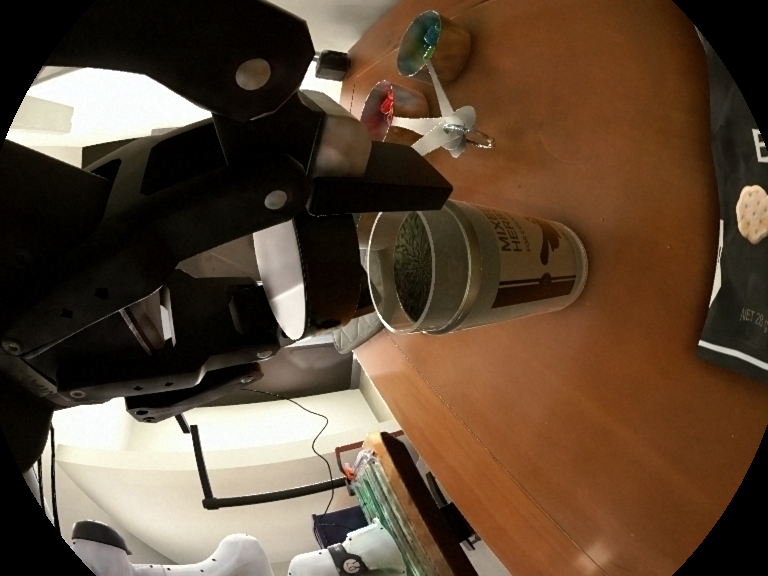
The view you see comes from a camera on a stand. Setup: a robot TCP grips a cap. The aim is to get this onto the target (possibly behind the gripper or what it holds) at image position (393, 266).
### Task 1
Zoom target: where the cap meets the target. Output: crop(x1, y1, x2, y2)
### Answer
crop(200, 80, 520, 400)
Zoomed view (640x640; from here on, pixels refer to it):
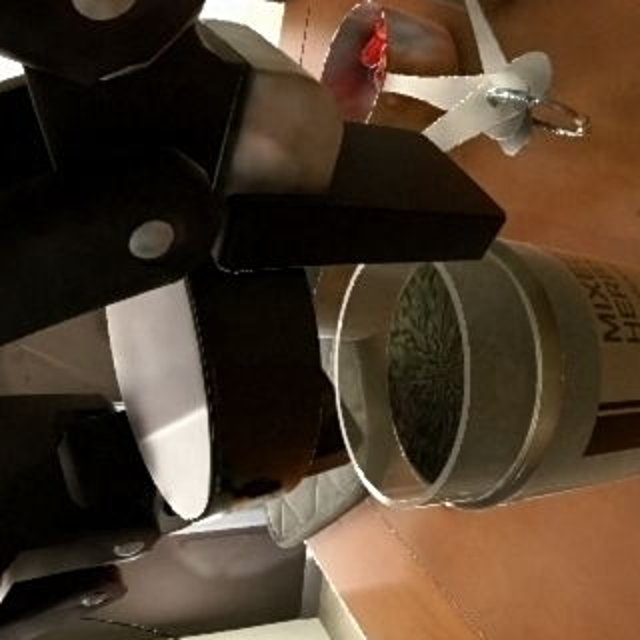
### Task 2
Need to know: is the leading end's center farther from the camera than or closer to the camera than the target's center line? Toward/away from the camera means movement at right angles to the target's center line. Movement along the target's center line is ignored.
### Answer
Farther
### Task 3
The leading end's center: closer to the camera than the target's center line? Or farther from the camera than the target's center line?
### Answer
Farther
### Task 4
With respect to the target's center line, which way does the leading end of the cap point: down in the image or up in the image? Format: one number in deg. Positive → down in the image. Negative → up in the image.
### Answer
-10
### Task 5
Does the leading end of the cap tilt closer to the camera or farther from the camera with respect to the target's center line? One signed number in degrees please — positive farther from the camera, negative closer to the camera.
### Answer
11
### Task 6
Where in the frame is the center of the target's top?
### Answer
[387, 372]
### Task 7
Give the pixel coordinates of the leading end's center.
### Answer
[232, 336]
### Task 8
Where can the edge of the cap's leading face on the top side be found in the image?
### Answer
[209, 176]
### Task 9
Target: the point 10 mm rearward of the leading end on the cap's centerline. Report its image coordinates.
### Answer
[162, 350]
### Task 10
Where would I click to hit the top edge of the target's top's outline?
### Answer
[387, 236]
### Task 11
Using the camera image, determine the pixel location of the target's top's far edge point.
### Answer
[333, 369]
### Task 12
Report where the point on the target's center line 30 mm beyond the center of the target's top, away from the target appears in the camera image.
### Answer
[179, 377]
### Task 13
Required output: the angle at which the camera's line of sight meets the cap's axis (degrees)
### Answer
67
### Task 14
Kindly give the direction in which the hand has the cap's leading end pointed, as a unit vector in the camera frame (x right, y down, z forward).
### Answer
[0.79, -0.24, 0.57]
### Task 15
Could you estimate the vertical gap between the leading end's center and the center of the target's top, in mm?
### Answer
22.5
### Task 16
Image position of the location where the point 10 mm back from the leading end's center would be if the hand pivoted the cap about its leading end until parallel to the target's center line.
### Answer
[158, 337]
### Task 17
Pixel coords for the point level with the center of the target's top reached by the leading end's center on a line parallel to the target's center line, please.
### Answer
[380, 337]
